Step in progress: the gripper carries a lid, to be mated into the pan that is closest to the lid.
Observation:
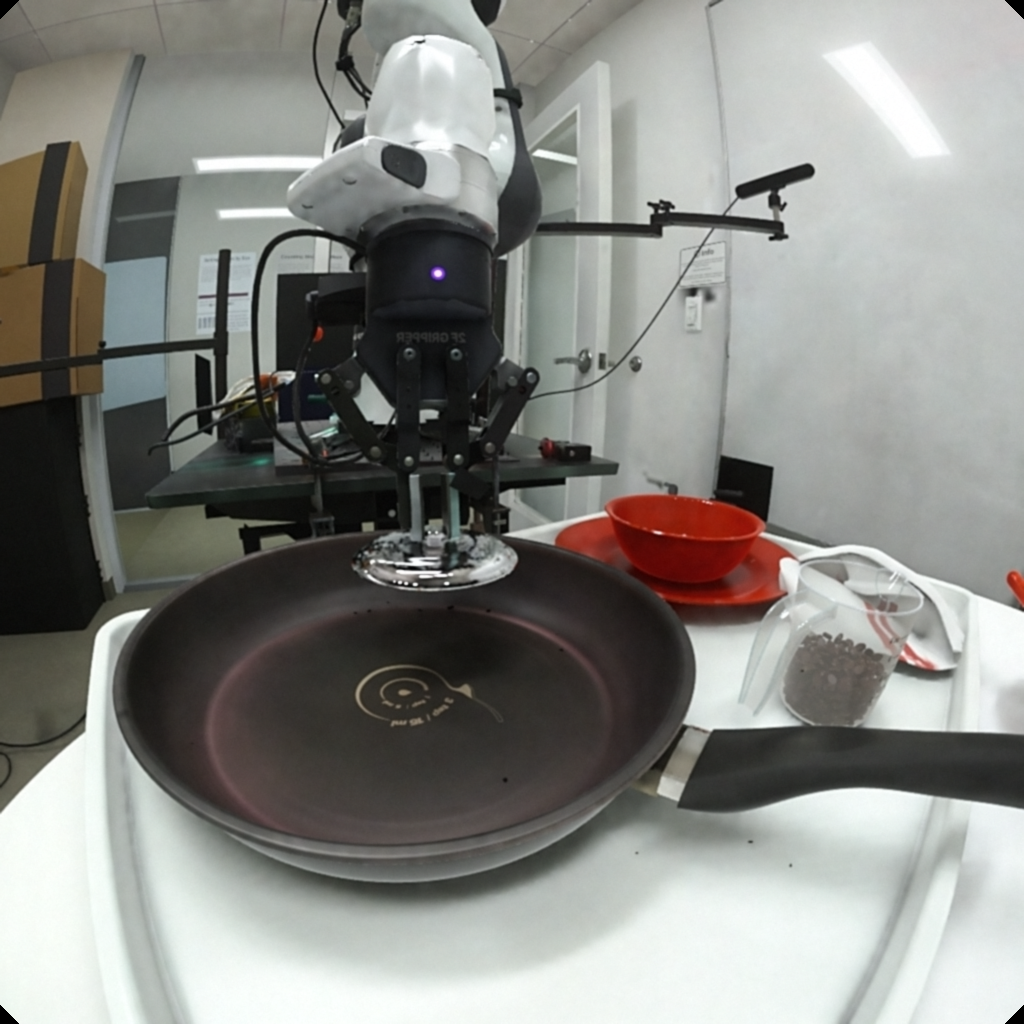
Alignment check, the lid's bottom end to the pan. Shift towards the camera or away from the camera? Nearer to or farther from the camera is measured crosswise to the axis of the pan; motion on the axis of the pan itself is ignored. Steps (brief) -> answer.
Bottom at [434, 558], pan at [399, 614]
Gap along the axis ≈ 20.5 mm
Pushed straight in, it lands at [435, 590]
Its miss has a component of 22.3 px away from the camera
Scale that way ≈ 0.76 px/mm
Offset = 22.3 / 0.76 = 29.3 mm
=> Towards

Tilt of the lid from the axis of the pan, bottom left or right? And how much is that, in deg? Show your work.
Bottom at [434, 558]
10 mm back along its center line: [434, 542]
If it were straight, that would be at [434, 542]
The difference has a component of 0.1 px left
At about 1.72 px/mm, that's 0.1 / 1.72 = 0.1 mm
Its upper end leans asin(0.1 / 10) = 1° that way, so its bottom points right
=> Right, 1°

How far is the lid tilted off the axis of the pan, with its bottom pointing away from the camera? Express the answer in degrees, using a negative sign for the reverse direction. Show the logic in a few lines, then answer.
If it were straight, the lid would be seen about 69° from end-on
It's seen about 70° from end-on
Its upper end leans 70 - 69 = 1° away from the camera, so its bottom points towards the camera
=> -1
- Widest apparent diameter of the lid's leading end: 166 px
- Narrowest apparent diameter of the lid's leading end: 58 px
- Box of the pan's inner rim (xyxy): [124, 531, 683, 842]
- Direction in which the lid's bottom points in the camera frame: [-0.02, 0.97, 0.25]
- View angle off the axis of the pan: 63°
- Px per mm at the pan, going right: 1.8
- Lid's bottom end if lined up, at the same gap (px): [397, 579]
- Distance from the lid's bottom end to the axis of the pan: 36.4 mm
